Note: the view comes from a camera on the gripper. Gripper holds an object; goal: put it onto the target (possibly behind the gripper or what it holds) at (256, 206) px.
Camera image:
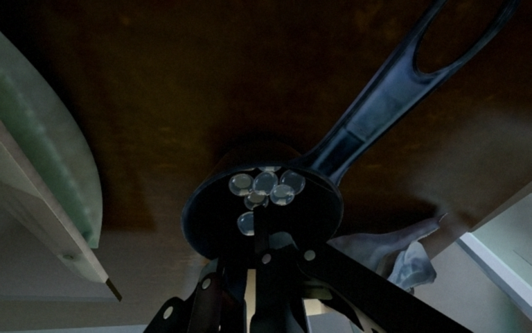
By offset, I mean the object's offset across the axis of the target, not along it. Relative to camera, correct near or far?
Near

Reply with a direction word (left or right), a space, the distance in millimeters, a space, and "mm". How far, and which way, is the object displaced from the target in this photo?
left 4.3 mm

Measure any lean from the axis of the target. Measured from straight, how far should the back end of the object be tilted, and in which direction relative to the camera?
10°, away from the camera
